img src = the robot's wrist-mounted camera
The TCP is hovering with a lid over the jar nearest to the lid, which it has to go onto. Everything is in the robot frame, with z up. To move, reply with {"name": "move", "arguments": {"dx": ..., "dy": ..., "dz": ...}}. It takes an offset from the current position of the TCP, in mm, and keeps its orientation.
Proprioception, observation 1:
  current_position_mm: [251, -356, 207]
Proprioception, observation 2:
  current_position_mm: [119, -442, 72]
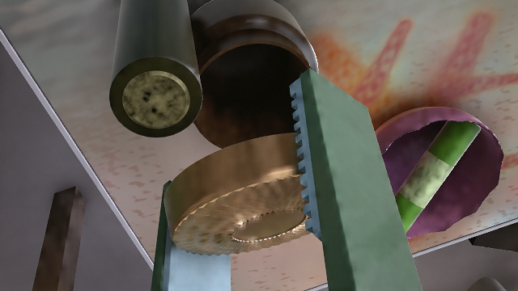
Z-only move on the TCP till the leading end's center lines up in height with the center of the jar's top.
{"name": "move", "arguments": {"dx": 0, "dy": 0, "dz": -44}}
